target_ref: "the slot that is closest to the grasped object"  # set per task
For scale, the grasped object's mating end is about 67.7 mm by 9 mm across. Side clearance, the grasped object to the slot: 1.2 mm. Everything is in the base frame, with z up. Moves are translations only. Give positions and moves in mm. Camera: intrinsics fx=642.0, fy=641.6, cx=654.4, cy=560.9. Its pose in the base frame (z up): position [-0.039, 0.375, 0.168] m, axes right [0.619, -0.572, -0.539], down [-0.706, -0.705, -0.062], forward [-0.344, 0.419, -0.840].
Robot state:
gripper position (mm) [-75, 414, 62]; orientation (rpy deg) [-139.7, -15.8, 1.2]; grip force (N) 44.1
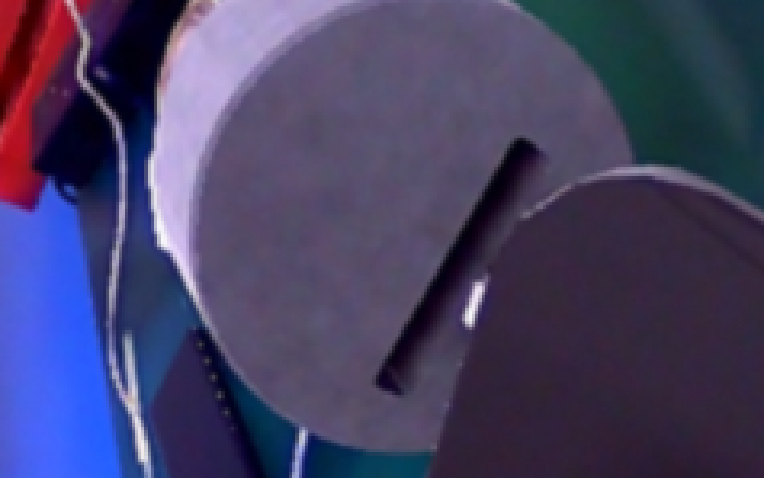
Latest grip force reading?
44.1 N
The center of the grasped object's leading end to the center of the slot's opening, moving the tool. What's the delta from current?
[1, 5, 5]
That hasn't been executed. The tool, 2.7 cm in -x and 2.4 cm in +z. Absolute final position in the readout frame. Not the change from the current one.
[-102, 414, 86]
